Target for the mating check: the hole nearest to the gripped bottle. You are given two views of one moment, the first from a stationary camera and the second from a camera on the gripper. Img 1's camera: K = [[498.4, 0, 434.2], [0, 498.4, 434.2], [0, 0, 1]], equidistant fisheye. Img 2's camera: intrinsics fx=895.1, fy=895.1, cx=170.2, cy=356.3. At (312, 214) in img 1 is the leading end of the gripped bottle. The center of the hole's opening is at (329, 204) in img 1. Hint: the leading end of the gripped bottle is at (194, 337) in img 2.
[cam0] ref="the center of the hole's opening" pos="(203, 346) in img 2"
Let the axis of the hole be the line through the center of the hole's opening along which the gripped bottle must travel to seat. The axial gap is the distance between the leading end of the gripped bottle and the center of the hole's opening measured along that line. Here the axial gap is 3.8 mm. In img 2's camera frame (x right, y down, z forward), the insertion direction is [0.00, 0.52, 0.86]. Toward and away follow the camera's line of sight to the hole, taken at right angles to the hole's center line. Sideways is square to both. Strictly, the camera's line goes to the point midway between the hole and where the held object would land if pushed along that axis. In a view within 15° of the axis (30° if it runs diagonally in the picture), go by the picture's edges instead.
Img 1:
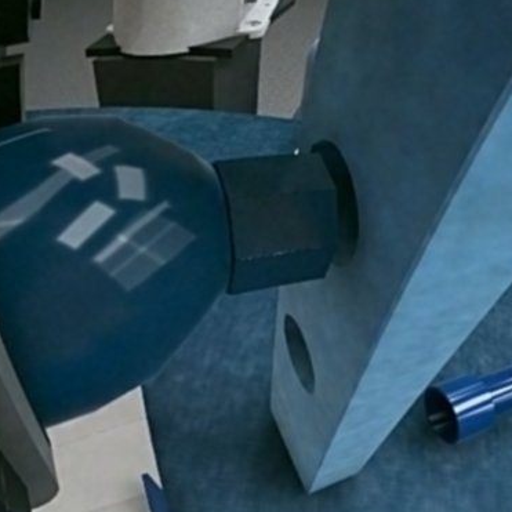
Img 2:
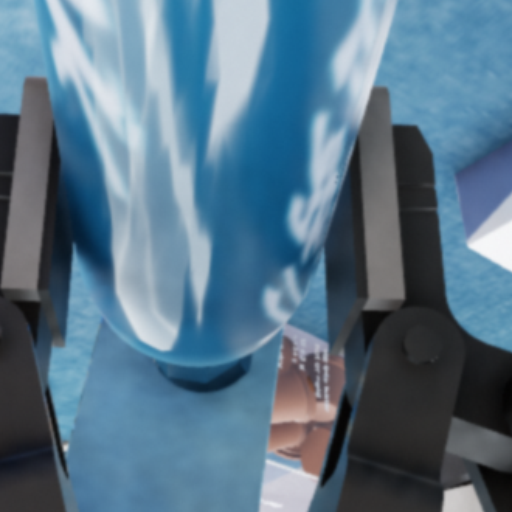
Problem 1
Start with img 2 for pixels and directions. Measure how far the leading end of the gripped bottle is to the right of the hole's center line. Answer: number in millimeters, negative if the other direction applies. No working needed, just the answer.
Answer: -2.0
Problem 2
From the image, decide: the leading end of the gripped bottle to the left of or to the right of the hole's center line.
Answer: Left
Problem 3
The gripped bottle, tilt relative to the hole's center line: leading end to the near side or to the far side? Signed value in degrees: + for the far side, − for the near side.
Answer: 6.7
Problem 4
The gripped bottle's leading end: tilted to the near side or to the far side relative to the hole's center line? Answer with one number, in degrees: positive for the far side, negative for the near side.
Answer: 6.7
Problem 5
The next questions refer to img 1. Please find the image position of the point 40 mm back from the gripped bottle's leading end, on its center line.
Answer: (59, 266)
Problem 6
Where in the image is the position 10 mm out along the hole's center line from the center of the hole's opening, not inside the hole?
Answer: (272, 216)
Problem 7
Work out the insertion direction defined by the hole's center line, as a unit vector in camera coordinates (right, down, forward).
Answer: [0.84, -0.35, 0.41]
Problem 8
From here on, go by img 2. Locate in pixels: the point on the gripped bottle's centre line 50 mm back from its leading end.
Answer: (203, 206)
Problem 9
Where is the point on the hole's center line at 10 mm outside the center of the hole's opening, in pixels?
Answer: (205, 321)
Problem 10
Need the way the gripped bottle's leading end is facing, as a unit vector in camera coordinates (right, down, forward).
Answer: [0.00, 0.41, 0.91]
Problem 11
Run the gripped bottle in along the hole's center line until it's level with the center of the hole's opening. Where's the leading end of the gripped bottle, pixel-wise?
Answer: (194, 347)
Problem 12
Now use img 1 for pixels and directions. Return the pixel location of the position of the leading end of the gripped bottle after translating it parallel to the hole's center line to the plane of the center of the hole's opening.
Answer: (334, 210)
